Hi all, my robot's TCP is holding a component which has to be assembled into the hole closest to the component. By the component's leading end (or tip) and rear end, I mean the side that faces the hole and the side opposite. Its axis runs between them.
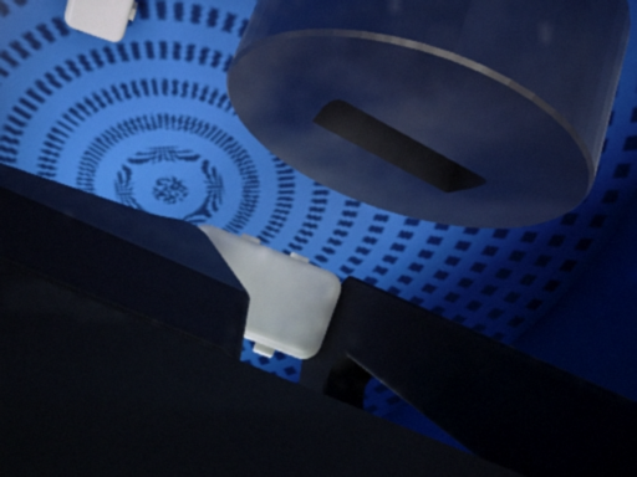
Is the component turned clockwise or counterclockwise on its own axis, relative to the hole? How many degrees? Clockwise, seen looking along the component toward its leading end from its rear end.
Counterclockwise, 16.8 degrees
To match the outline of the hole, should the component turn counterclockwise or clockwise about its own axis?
Clockwise
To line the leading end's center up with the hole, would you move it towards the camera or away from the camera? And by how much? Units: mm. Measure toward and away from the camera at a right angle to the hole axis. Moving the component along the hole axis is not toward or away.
Towards, 4.6 mm
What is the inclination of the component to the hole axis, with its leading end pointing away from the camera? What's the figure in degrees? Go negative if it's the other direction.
-0.4
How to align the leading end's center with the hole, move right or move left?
Right
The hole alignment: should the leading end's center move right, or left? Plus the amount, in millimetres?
Right, 13.4 mm
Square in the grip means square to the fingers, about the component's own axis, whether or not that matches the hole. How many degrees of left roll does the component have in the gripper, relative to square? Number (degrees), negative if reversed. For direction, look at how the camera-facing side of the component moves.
12.5
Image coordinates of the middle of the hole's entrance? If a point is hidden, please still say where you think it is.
(398, 150)
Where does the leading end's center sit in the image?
(272, 245)
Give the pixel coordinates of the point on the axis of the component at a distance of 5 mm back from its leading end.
(260, 275)
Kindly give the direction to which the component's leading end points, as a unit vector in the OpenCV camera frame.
[0.34, -0.90, 0.27]
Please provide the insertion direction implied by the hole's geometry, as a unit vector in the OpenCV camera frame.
[0.32, -0.91, 0.27]
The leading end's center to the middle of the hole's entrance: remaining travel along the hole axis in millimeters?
19.9 mm
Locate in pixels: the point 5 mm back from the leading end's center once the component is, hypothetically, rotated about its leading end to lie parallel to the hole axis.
(261, 275)
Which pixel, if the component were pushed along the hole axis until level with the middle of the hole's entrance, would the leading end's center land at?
(315, 133)
